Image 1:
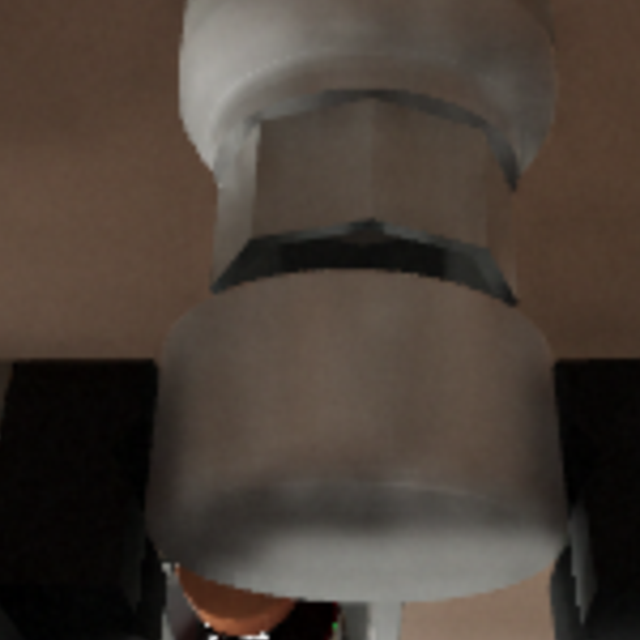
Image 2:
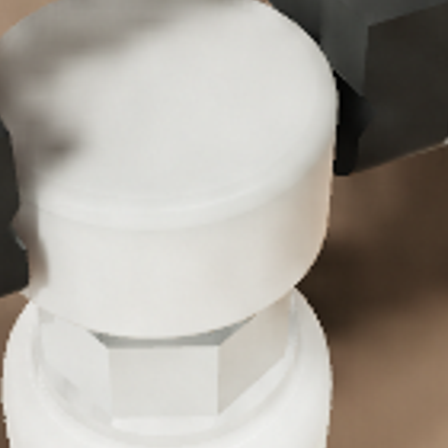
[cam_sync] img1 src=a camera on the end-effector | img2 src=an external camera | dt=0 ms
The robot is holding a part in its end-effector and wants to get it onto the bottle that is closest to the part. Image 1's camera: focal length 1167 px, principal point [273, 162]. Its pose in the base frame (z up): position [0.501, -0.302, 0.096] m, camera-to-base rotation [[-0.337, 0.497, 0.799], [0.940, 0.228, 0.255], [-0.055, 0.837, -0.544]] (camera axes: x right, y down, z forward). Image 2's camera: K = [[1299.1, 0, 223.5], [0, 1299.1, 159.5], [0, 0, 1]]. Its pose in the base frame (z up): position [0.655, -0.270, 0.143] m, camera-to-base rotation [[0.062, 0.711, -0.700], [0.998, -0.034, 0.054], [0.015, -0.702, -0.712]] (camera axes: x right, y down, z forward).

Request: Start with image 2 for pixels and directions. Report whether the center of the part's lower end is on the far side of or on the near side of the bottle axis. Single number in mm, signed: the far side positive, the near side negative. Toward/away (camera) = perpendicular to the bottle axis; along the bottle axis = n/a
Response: -0.5

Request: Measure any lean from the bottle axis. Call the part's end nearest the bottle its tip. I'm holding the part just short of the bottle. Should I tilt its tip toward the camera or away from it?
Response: Away from the camera.

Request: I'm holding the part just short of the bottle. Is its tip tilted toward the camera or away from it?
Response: Toward the camera.

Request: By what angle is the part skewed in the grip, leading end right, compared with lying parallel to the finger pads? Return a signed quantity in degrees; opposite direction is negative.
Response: 1.1

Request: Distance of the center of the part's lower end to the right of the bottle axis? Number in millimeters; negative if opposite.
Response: -0.4
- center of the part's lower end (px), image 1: [354, 363]
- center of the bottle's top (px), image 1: [362, 296]
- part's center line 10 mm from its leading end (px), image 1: [353, 491]
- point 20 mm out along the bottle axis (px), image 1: [358, 554]
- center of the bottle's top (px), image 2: [163, 245]
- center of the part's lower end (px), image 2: [157, 207]
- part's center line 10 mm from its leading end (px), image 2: [154, 122]
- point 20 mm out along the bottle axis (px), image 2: [158, 81]
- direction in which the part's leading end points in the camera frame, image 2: [-0.01, 0.73, 0.69]
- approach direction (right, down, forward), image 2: [-0.01, 0.70, 0.71]
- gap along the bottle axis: 5.6 mm
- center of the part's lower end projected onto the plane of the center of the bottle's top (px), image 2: [159, 249]
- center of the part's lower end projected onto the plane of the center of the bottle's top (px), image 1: [355, 297]
